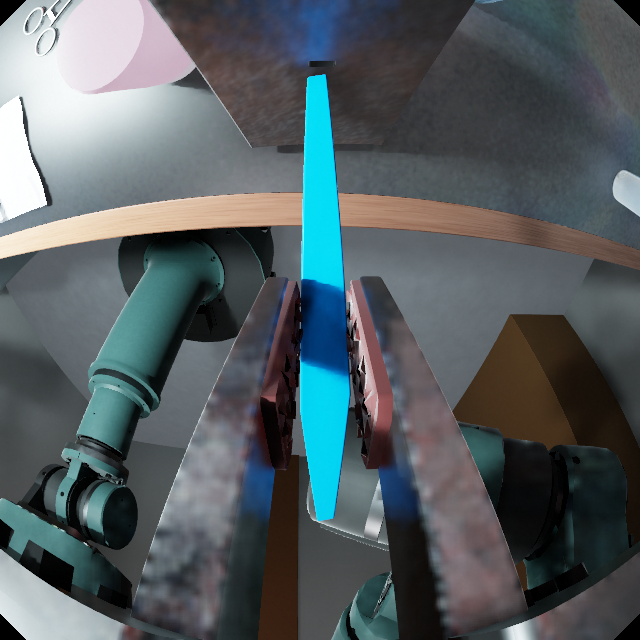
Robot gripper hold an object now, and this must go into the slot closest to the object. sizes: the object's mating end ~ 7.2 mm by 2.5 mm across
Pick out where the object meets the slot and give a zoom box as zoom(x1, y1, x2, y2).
zoom(270, 30, 390, 150)
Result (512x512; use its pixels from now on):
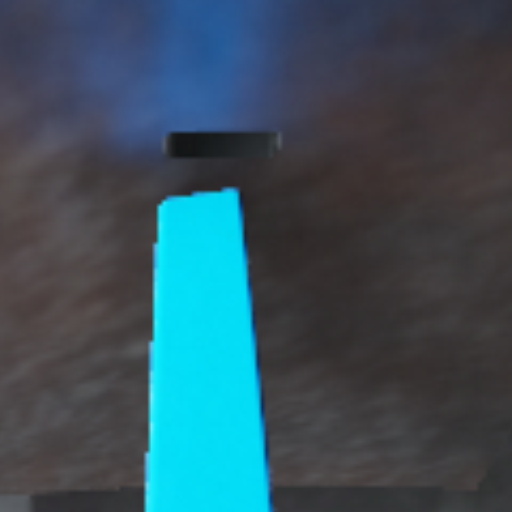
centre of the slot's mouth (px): (221, 144)
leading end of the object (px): (201, 199)
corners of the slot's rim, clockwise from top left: (163, 132), (280, 131), (278, 157), (164, 158)
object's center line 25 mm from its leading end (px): (209, 461)
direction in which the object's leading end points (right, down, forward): [-0.02, -1.00, -0.06]
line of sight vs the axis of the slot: 54 deg
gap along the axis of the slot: 3 mm
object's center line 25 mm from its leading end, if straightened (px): (209, 487)
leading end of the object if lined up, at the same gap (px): (223, 178)
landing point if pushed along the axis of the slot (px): (200, 165)
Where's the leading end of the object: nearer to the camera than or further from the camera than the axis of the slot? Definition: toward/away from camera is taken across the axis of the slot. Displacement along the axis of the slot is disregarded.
further
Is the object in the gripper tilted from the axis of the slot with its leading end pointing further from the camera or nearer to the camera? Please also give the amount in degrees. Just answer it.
further, 10 deg
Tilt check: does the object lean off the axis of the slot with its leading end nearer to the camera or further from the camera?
further
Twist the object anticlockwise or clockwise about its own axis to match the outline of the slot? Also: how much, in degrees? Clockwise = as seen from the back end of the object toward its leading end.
clockwise, 1 deg
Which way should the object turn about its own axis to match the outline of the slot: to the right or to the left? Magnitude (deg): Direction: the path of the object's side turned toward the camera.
right, 1 deg
